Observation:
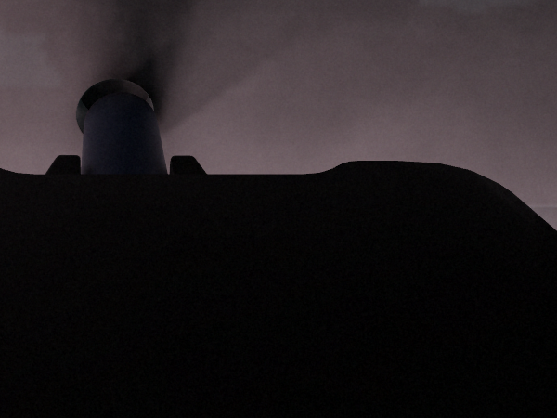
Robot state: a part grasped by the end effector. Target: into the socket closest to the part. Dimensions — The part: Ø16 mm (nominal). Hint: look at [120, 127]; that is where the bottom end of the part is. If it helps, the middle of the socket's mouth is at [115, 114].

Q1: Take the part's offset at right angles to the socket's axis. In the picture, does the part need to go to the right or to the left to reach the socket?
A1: It needs to go to the left.

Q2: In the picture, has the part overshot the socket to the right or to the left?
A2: It has overshot to the right.

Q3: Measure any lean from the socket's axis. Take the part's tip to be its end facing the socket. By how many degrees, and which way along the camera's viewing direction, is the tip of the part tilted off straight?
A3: 10° away from the camera

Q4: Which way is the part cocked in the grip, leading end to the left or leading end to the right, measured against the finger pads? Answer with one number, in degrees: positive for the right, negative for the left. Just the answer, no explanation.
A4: 0

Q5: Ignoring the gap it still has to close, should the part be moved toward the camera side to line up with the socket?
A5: Yes
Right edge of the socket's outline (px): [153, 112]
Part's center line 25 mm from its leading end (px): [123, 170]
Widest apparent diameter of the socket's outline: 77 px
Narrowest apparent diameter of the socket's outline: 68 px
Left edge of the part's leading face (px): [83, 129]
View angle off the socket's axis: 28 degrees
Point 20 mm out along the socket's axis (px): [117, 162]
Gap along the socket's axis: 3.0 mm
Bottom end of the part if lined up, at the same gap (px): [115, 120]
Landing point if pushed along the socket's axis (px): [120, 120]
